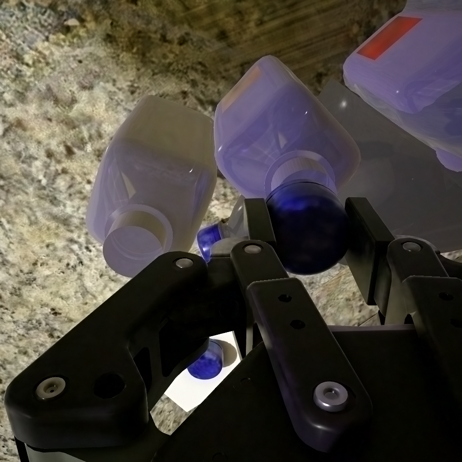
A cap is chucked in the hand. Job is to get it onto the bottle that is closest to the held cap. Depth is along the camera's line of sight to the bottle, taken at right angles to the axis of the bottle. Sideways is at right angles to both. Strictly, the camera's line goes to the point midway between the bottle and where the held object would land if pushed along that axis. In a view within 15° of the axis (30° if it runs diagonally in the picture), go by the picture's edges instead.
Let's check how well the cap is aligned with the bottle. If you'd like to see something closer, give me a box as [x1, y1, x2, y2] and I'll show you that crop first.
[220, 110, 370, 260]
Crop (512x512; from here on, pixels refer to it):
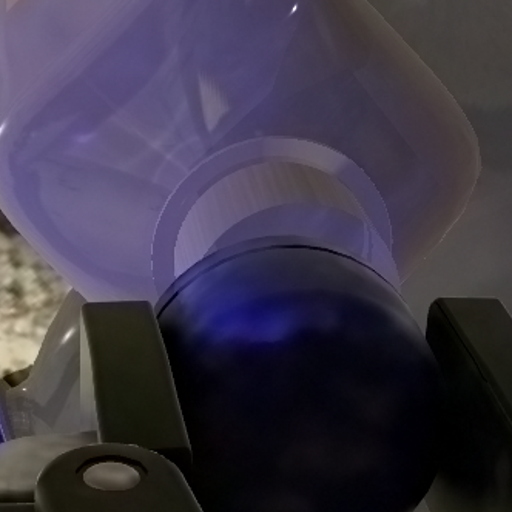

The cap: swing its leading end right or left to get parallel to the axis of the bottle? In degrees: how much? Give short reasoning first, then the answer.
Leading end at (274, 368)
10 mm back along its center line: (289, 407)
If it were straight, that would be at (290, 409)
The difference has a component of 0.3 px left
At about 9.8 px/mm, that's 0.3 / 9.8 = 0.0 mm
Its back end leans asin(0.0 / 10) = 0° that way
Answer: 0°

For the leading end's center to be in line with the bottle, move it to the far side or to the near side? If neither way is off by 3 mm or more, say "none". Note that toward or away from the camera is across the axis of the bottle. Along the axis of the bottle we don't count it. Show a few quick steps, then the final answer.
Leading end at (274, 368), bottle at (293, 304)
Gap along the axis ≈ 22.1 mm
Pushed straight on, it lands at (245, 291)
Its miss has a component of 31.5 px to the near side
Scale that way ≈ 7.5 px/mm
Offset = 31.5 / 7.5 = 4.2 mm
Answer: far side

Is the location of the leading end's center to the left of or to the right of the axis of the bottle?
left

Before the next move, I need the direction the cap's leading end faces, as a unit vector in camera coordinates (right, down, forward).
[-0.02, -0.43, 0.90]
